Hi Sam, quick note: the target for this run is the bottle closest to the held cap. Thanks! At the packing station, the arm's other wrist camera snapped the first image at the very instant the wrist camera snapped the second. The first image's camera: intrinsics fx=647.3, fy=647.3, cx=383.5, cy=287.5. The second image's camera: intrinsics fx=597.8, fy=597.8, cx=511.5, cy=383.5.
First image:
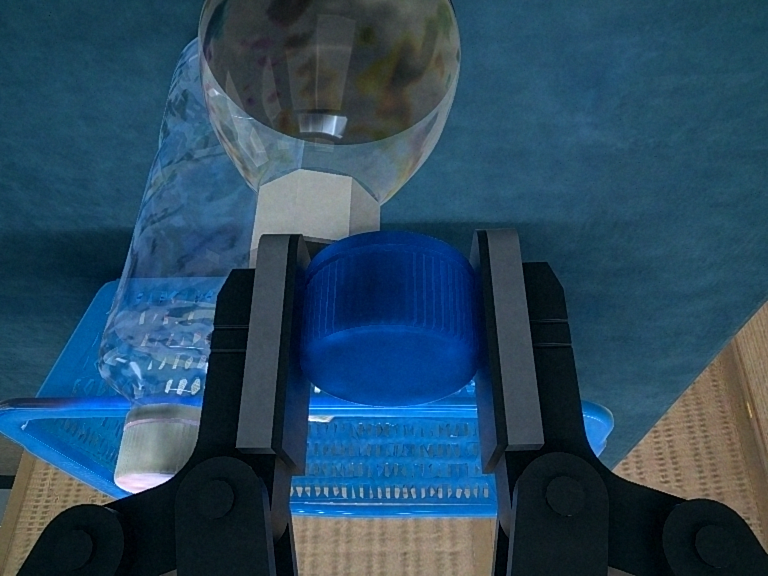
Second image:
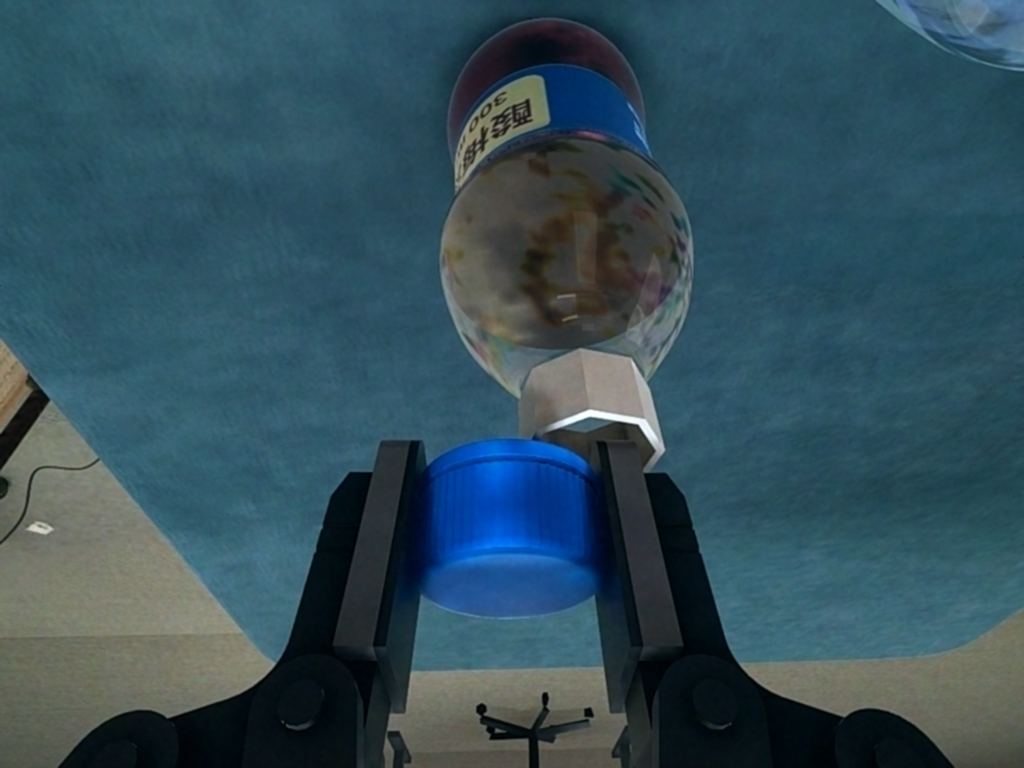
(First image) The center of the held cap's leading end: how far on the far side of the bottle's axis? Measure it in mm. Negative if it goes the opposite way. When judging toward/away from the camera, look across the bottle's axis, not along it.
-4
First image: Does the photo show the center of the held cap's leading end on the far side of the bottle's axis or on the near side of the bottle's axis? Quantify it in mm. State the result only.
near side, 4 mm
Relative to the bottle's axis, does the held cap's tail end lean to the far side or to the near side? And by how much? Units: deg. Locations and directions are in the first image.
near side, 4°
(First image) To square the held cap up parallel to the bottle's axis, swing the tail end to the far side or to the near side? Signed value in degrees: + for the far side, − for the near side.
4
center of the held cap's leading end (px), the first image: (390, 283)
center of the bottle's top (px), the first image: (312, 272)
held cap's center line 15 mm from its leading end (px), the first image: (389, 357)
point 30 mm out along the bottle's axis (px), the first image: (298, 427)
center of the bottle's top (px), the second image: (591, 457)
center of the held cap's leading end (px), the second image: (508, 487)
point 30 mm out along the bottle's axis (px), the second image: (616, 628)
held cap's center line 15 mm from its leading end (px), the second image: (509, 571)
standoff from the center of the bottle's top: 4 mm
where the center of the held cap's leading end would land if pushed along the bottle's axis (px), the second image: (507, 467)
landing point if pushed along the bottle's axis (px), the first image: (390, 264)
